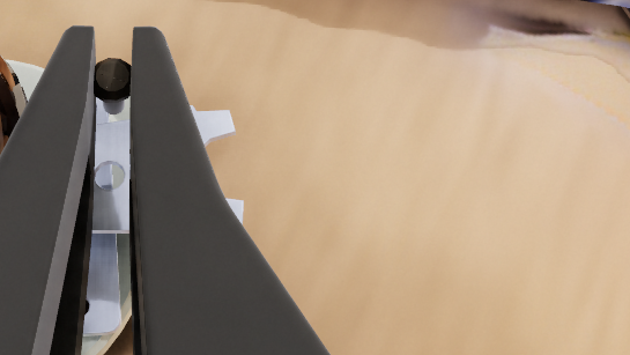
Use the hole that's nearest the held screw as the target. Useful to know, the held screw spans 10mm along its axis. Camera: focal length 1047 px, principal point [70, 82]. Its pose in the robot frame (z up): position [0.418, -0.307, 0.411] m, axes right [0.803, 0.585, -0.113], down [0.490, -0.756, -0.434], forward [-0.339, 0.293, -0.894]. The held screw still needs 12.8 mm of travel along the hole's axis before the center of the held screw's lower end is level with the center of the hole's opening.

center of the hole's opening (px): [109, 175]
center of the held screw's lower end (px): [113, 106]
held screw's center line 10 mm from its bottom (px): [112, 75]
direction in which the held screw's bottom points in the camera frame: [0.06, 0.38, 0.92]
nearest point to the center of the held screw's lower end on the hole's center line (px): [100, 139]
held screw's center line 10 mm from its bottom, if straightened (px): [107, 71]
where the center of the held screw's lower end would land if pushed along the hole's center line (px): [120, 144]
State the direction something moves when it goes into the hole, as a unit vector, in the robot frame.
[0.00, 0.00, -1.00]
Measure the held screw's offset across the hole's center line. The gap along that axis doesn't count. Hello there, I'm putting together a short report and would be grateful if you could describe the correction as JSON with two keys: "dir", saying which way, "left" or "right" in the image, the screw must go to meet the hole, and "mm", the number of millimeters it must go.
{"dir": "left", "mm": 2.4}
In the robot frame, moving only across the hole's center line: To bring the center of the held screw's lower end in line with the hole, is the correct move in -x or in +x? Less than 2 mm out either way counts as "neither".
neither
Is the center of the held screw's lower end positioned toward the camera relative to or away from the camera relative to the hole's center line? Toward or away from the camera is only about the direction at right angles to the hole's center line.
away
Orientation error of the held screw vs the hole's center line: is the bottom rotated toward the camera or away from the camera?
away
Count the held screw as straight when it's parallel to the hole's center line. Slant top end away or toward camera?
away
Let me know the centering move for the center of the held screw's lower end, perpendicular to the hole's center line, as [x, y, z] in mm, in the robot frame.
[1.3, -4.6, 0.0]
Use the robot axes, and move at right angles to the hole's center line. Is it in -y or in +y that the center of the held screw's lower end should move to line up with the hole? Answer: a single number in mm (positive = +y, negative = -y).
-4.6
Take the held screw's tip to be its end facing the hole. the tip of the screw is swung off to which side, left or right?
left
